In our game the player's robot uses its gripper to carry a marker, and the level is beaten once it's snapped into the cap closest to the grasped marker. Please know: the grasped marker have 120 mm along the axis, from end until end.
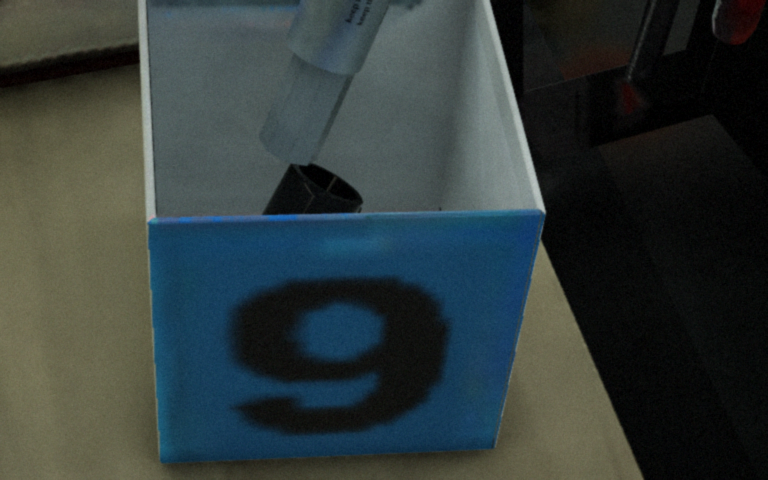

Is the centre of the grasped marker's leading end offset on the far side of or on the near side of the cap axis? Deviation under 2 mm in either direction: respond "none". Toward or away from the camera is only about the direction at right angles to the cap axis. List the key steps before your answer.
Leading end at [288, 147], cap at [327, 181]
Gap along the axis ≈ 4.5 mm
Pushed straight in, it lands at [279, 162]
Its miss has a component of 7.6 px to the near side
Scale that way ≈ 0.98 px/mm
Offset = 7.6 / 0.98 = 7.8 mm
=> Near side

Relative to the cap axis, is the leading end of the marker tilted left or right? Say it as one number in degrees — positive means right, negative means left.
6

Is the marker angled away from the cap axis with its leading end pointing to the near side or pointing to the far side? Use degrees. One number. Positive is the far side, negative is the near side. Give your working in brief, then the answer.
If it were straight, the marker would be seen about 75° from end-on
It's seen about 63° from end-on
Its rear end leans 75 - 63 = 12° to the near side, so its leading end points to the far side
=> 12

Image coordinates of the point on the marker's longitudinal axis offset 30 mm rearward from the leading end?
[329, 50]

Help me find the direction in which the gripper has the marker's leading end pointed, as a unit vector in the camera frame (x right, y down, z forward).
[-0.38, 0.79, 0.48]

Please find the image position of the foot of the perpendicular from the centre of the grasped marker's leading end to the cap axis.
[336, 167]
